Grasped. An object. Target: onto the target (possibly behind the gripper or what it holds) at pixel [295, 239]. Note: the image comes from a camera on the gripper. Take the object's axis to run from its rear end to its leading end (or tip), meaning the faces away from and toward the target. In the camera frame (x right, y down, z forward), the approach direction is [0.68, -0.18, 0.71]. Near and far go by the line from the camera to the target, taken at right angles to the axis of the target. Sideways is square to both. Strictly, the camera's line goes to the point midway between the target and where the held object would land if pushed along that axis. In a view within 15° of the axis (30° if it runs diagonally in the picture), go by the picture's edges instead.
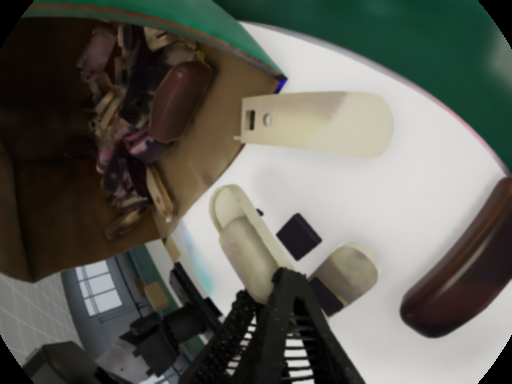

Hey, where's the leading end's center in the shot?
[268, 265]

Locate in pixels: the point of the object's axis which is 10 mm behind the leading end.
[256, 273]

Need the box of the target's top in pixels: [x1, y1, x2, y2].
[274, 214, 318, 262]

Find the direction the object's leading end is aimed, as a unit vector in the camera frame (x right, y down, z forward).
[0.68, -0.19, 0.71]

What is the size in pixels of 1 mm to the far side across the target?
1.1

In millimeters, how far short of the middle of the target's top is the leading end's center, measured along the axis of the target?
33.3 mm

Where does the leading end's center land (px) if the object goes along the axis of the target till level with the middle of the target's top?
[298, 244]

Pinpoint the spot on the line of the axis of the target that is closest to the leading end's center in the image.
[264, 259]

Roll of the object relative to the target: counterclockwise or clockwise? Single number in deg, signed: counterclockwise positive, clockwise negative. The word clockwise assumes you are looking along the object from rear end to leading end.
-7

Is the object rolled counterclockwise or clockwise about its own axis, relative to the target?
Clockwise

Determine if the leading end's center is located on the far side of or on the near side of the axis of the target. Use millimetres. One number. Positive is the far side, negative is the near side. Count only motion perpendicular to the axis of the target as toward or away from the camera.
-0.3
